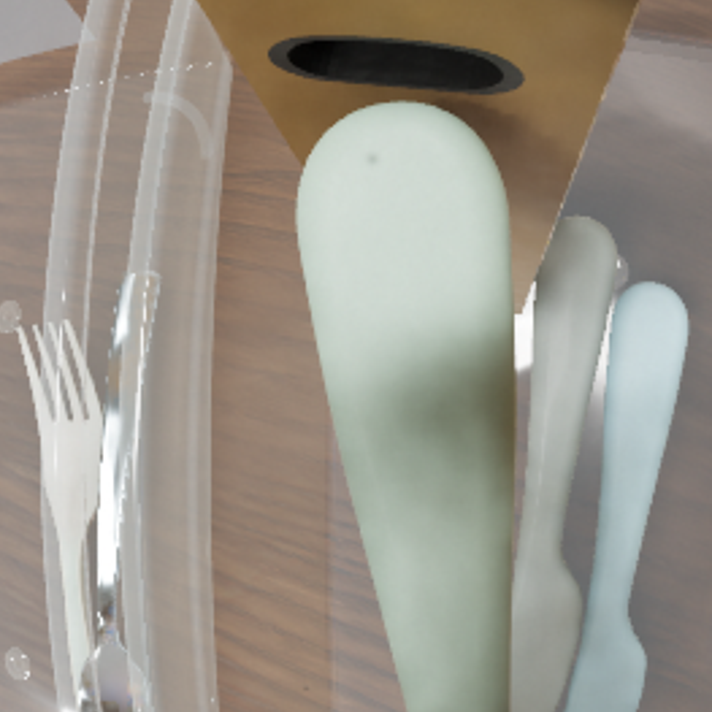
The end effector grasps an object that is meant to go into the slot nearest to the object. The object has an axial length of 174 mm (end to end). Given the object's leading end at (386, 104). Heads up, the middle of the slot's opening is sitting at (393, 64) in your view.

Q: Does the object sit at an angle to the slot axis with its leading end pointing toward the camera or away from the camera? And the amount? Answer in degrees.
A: toward, 8°
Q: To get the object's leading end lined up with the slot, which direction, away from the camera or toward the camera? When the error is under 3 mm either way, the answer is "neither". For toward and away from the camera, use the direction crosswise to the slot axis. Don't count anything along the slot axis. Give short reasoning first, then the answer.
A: Leading end at (386, 104), slot at (393, 64)
Gap along the axis ≈ 4.1 mm
Pushed straight in, it lands at (394, 73)
Its miss has a component of 9.1 px away from the camera
Scale that way ≈ 4.36 px/mm
Offset = 9.1 / 4.36 = 2.1 mm
Final answer: neither
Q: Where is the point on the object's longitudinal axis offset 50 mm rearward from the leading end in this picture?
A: (440, 549)
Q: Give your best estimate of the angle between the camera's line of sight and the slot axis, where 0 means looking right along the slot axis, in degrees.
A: 60°
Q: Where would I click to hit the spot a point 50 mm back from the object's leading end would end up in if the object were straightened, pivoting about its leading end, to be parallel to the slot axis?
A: (306, 568)
